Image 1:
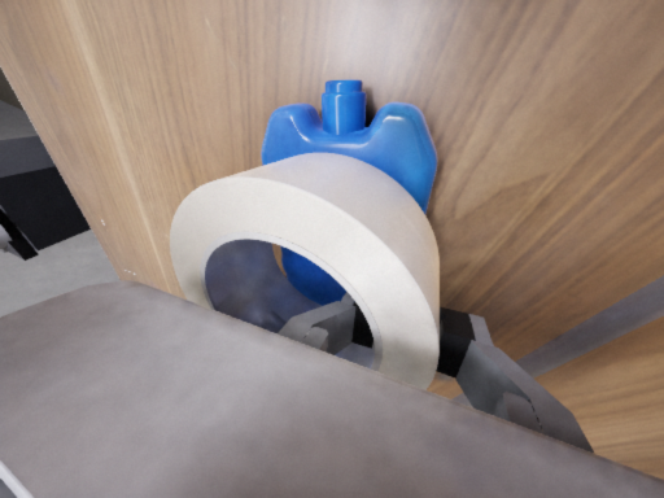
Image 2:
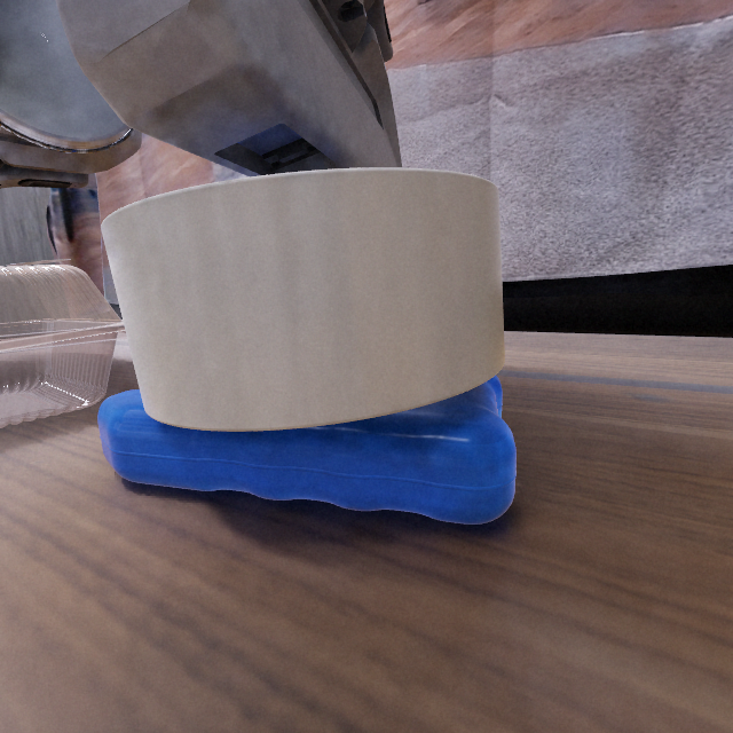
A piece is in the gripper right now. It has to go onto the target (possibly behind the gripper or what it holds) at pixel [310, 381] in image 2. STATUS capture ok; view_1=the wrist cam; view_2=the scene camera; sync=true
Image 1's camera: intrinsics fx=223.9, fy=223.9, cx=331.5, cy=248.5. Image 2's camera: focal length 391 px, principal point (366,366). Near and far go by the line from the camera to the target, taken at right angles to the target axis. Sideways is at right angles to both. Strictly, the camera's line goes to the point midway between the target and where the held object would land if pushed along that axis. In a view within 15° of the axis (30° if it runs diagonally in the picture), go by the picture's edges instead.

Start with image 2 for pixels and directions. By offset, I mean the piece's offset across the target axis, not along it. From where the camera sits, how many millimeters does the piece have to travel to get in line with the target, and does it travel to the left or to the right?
7.3 mm, to the left
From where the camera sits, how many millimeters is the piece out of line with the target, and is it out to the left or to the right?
7.3 mm, to the right
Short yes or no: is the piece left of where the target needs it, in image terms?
No
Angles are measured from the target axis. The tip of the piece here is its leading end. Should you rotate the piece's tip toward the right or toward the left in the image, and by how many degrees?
Toward the left, 4°
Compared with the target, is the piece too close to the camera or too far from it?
Too close
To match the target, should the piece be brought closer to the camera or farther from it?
Farther
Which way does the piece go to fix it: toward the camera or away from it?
Away from the camera, 6.2 mm.
